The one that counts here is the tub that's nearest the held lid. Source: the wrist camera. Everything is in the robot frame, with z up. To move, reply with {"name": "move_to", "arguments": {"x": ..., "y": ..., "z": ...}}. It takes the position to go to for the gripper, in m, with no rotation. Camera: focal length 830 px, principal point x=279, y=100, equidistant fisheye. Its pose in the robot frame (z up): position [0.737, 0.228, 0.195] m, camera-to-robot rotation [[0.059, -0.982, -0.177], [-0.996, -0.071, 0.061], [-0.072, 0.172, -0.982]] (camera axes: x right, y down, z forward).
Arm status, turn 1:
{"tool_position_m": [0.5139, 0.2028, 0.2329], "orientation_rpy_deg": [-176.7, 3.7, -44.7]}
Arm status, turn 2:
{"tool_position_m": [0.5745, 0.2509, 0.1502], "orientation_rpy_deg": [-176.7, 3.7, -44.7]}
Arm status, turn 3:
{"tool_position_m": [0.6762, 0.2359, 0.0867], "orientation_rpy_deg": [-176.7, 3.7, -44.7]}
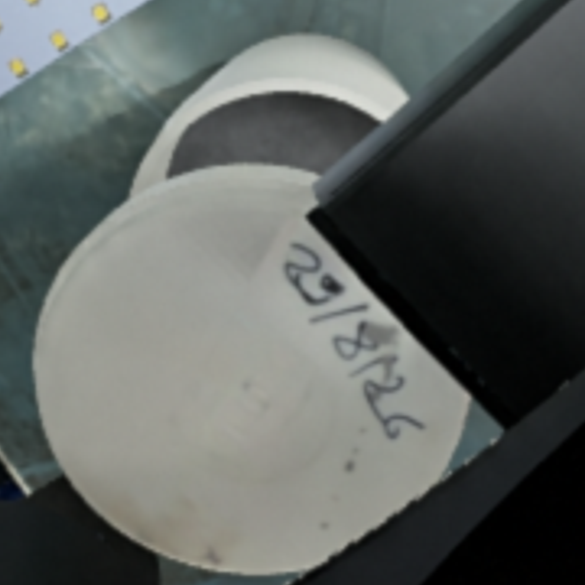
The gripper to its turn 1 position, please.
{"name": "move_to", "arguments": {"x": 0.5139, "y": 0.2028, "z": 0.2329}}

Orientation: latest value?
[-176.7, 3.7, -44.7]

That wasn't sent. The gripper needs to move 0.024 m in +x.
{"name": "move_to", "arguments": {"x": 0.7002, "y": 0.2359, "z": 0.0867}}
